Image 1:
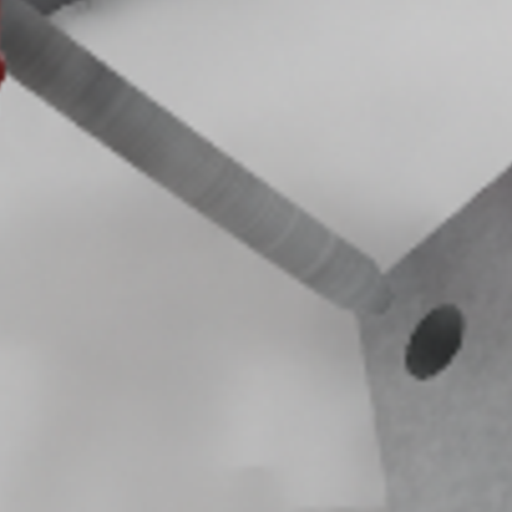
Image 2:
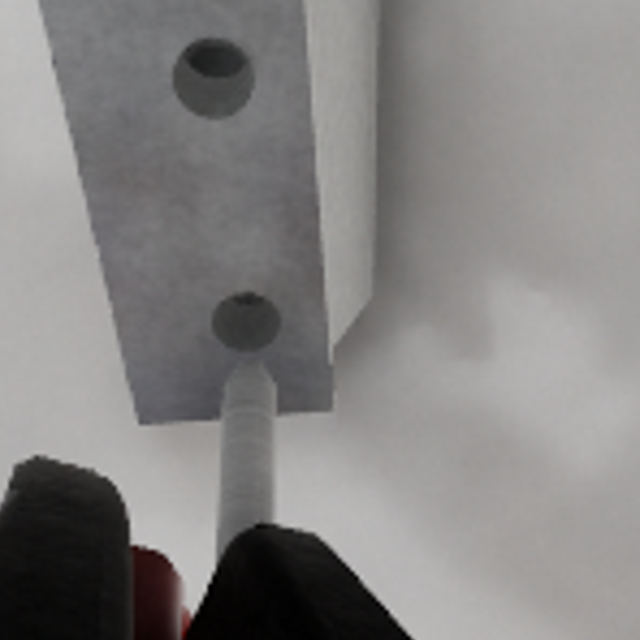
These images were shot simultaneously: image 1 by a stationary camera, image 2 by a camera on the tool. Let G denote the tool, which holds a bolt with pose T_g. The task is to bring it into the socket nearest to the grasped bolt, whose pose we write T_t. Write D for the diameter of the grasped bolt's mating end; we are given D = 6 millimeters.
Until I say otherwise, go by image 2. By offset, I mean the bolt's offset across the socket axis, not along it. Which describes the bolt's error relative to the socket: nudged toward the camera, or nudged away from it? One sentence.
It's nudged away from the camera.
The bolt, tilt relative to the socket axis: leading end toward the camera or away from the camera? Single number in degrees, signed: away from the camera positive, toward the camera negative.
-5
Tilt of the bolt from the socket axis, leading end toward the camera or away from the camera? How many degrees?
Toward, 5 degrees
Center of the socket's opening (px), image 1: (434,342)
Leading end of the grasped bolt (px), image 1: (385,304)
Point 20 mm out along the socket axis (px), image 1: (284,251)
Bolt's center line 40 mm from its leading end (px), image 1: (62,73)
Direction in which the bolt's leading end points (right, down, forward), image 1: [0.66, 0.57, 0.49]
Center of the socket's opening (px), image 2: (246,323)
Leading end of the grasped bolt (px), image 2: (250,366)
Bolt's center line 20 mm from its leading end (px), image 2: (246,492)
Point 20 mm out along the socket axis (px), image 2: (241,429)
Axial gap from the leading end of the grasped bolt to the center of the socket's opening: 6 mm
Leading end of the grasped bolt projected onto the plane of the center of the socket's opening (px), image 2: (251,336)
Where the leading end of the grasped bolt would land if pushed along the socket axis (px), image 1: (428,330)
